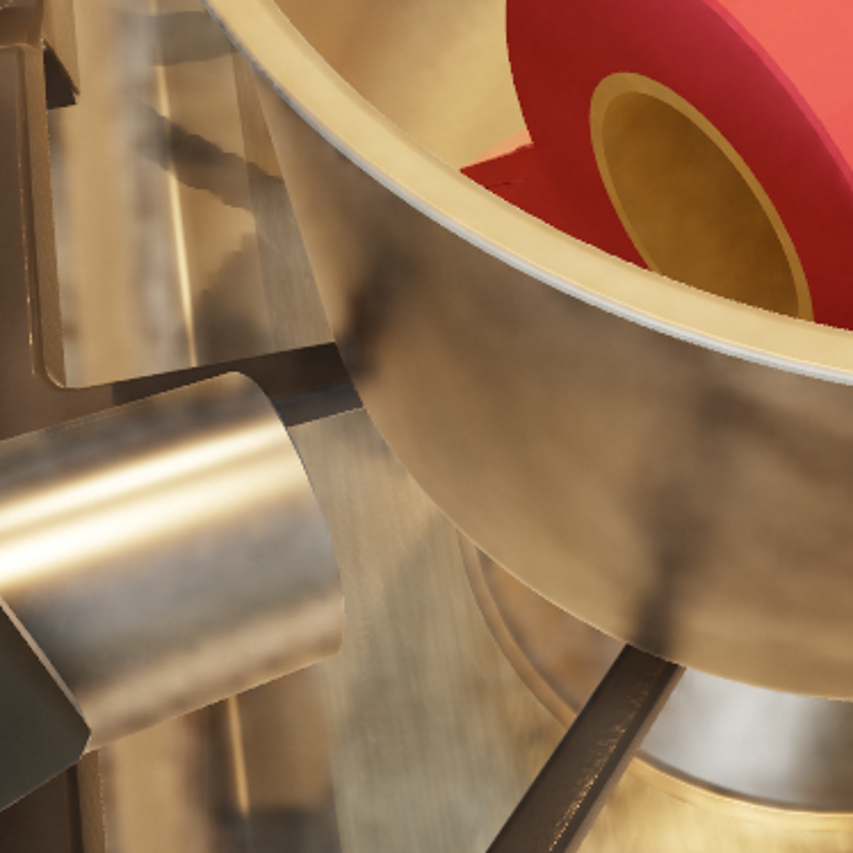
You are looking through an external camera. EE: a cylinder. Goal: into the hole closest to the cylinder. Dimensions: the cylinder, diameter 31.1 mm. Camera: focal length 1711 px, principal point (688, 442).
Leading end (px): (281, 514)
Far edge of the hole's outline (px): (651, 258)
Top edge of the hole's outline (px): (612, 99)
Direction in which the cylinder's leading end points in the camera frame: [0.83, -0.31, 0.46]
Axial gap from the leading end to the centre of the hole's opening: 57.0 mm
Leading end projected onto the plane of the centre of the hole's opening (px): (699, 230)
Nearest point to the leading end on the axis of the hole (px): (278, 510)
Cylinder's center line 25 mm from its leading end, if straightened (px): (68, 659)
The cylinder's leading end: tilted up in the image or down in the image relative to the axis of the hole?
Down
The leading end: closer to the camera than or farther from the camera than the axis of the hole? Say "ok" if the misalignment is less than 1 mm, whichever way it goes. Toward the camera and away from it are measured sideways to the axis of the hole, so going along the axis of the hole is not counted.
ok
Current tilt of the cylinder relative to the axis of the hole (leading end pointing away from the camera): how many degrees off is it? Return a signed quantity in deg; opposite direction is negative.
+8
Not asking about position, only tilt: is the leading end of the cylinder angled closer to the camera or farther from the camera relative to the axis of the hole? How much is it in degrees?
Farther, 8°
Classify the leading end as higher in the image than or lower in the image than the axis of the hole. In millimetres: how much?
Lower, 0.6 mm
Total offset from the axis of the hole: 0.6 mm
